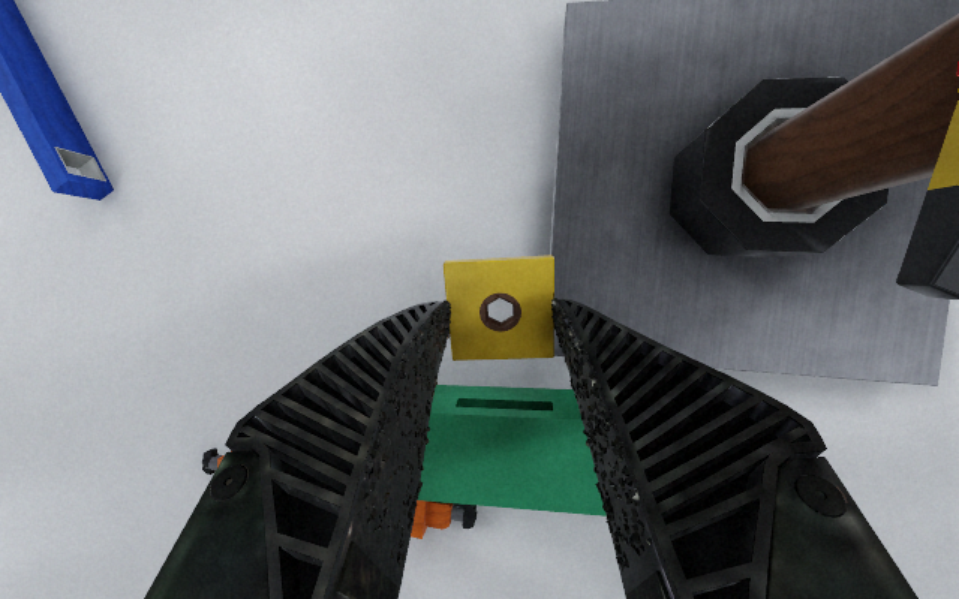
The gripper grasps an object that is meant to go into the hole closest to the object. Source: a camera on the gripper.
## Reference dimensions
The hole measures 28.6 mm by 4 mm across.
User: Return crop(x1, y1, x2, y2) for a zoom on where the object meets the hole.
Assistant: crop(380, 190, 630, 440)
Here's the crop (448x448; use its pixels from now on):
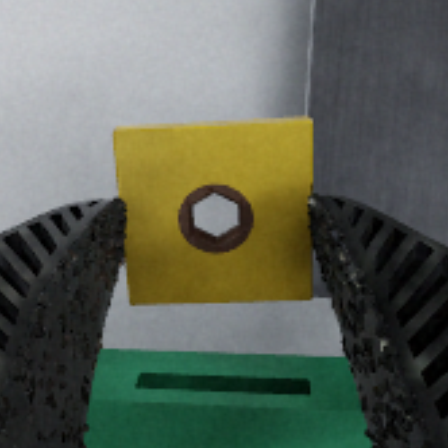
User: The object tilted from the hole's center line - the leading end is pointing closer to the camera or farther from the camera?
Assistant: Closer
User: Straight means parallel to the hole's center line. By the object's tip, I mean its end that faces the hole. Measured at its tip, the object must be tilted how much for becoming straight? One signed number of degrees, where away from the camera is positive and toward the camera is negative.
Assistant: +3.5°
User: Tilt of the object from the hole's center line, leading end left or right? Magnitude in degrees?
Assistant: 0.2° right
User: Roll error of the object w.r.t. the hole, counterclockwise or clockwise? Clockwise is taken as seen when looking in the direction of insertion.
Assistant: Counterclockwise
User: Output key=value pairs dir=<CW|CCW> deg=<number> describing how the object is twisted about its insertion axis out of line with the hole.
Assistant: dir=CCW deg=4.9
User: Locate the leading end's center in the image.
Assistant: [219, 298]
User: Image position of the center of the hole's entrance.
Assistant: [221, 383]
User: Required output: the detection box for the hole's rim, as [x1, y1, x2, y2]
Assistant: [134, 372, 310, 395]
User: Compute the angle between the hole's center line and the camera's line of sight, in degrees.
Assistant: 50.9
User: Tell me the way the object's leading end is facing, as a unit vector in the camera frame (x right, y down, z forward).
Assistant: [0.06, 0.94, 0.33]
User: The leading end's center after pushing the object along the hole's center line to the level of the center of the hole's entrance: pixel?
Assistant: [223, 384]
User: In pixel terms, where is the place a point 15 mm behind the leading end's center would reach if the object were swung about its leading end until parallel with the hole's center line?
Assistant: [215, 211]
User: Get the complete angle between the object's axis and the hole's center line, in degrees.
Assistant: 3.5
